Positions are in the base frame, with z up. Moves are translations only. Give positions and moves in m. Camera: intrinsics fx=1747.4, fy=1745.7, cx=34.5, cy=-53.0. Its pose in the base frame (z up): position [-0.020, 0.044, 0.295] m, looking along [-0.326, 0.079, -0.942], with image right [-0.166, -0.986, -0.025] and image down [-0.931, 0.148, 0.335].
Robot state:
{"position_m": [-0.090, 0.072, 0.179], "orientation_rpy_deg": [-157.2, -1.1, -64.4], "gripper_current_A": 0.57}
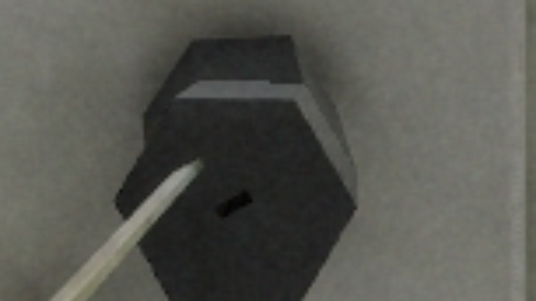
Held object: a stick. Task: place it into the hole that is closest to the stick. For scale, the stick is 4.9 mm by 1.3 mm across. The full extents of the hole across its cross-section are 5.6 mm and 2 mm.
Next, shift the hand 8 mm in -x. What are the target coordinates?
[-0.098, 0.072, 0.179]
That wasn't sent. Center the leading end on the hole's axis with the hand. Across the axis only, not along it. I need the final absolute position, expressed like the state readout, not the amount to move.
[-0.096, 0.067, 0.182]
